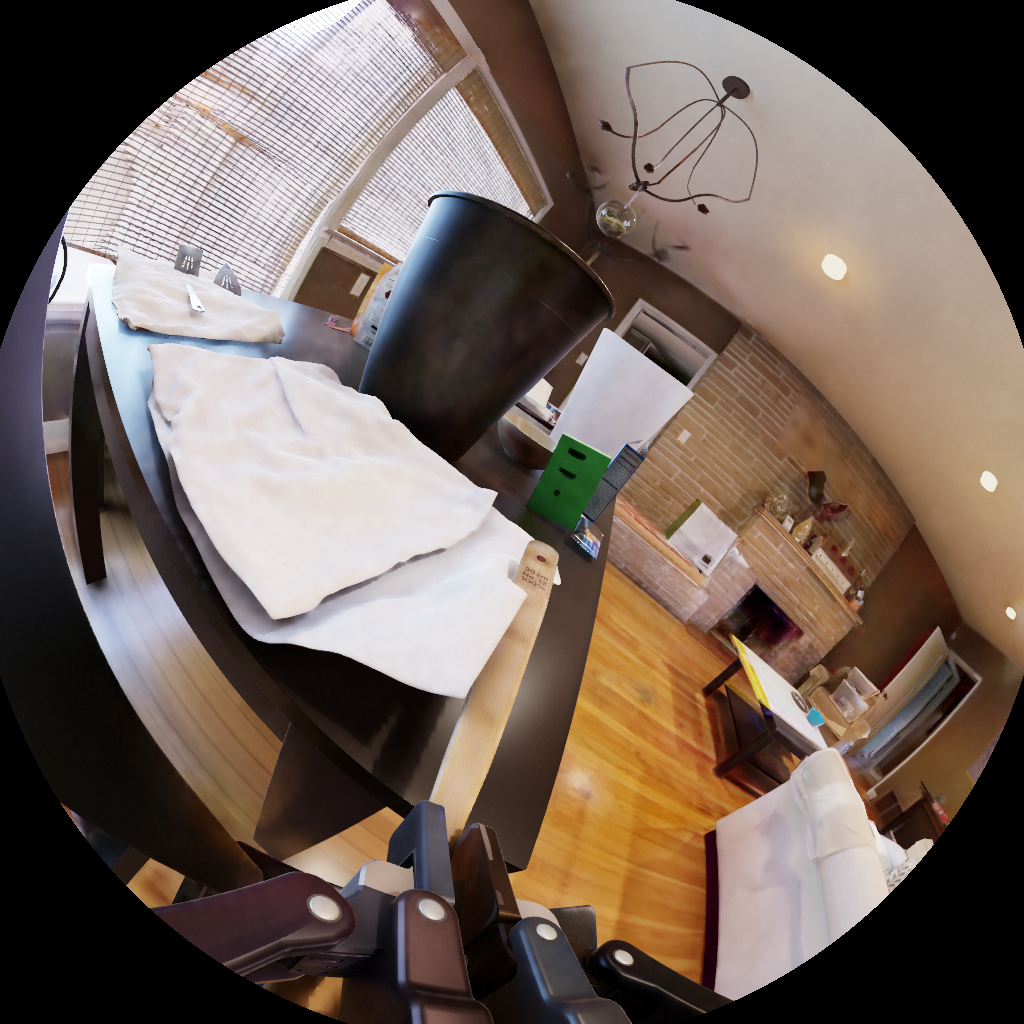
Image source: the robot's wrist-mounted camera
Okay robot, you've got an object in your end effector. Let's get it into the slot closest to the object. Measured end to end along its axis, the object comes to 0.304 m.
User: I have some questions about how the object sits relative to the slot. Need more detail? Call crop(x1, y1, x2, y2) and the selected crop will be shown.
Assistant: crop(400, 440, 630, 670)
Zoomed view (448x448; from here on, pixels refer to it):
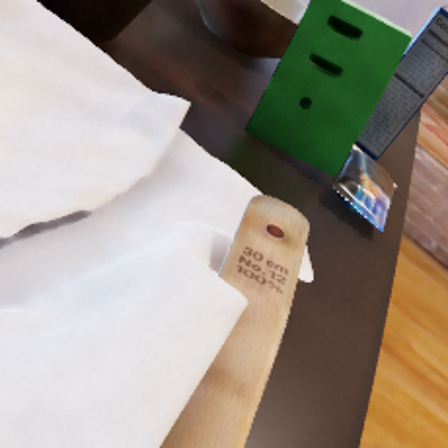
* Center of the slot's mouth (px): (324, 66)
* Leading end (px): (279, 209)
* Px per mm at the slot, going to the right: 1.5
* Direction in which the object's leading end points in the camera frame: [0.22, -0.38, 0.90]
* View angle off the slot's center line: 11°

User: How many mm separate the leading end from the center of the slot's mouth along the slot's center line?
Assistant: Unclear when looking along the axis: about 218 to 267 mm. A look from the side would settle it.
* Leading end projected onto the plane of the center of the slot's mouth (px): (322, 74)

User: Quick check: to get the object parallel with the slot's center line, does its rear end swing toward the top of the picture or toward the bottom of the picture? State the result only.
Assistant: Up

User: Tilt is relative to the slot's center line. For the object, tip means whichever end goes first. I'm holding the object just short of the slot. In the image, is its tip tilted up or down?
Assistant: Up

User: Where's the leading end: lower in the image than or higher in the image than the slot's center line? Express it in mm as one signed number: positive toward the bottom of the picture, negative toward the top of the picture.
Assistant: 5

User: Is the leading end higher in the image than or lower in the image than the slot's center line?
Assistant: Lower

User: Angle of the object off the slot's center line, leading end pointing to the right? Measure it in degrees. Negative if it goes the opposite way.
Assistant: 2
